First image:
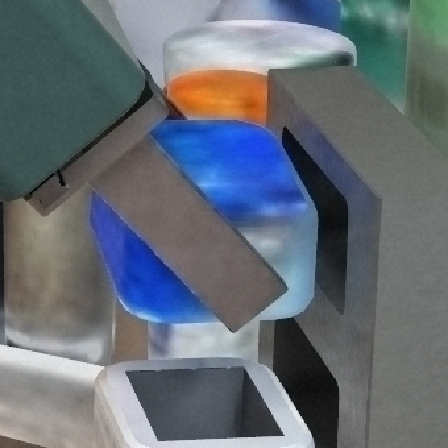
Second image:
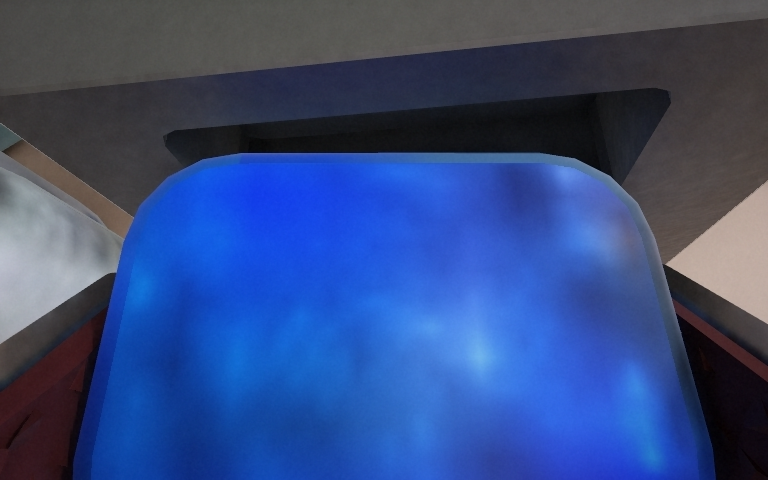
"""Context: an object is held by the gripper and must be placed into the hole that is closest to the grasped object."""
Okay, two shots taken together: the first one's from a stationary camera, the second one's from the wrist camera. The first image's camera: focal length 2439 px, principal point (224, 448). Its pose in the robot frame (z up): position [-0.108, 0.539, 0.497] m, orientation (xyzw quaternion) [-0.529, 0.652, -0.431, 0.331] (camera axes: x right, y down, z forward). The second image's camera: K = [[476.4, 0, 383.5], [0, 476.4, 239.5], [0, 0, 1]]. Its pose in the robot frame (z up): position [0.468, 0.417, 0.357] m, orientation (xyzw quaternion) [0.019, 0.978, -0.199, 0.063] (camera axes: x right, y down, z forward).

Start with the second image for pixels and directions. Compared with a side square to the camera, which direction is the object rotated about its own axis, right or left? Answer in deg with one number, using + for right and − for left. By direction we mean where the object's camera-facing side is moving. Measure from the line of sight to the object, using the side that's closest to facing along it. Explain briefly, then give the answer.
Across its leading end, its midline runs from (220, 194) to (552, 192)
Square to the camera, that would run from (222, 196) to (554, 189)
So it's rolled about 2° right
Final answer: 2
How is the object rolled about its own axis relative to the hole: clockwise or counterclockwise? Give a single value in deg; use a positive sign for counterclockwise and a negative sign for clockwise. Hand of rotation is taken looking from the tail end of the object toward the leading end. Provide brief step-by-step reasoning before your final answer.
Across its leading end, its midline runs from (220, 194) to (552, 192)
Matched to the hole, that would run from (228, 204) to (559, 181)
So it's rolled about 8° clockwise
Final answer: -8
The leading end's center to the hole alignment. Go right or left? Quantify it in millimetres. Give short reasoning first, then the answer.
Leading end at (387, 193), hole at (410, 172)
Gap along the axis ≈ 3.3 mm
Pushed straight in, it lands at (387, 174)
Its miss has a component of 22.6 px left
Scale that way ≈ 6.43 px/mm
Offset = 22.6 / 6.43 = 3.5 mm
Final answer: 3.5 mm right
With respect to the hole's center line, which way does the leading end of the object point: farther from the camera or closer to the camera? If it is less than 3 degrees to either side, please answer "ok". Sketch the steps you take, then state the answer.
Leading end at (387, 193)
30 mm back along its center line: (392, 399)
If it were straight, that would be at (391, 399)
The difference has a component of 0.3 px farther from the camera
At about 0.68 px/mm, that's 0.3 / 0.68 = 0.4 mm
Its tail end leans asin(0.4 / 30) = 1° that way, so its leading end points closer to the camera
Final answer: ok
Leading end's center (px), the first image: (295, 213)
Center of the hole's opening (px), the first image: (311, 217)
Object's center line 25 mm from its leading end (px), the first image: (202, 220)
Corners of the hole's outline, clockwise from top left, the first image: (282, 122), (350, 204), (344, 320), (278, 229)
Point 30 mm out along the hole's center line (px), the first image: (198, 223)
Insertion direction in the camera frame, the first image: [0.97, -0.07, 0.21]
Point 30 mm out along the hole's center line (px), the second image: (417, 371)
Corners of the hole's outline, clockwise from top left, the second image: (147, 132), (690, 84), (610, 202), (239, 226)
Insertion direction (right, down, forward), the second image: [-0.01, -0.92, 0.39]
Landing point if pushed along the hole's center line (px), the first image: (308, 213)
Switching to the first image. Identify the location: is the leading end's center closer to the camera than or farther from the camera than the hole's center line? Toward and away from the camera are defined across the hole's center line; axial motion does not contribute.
Farther
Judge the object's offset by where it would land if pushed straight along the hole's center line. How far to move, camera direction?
3.3 mm toward the camera.
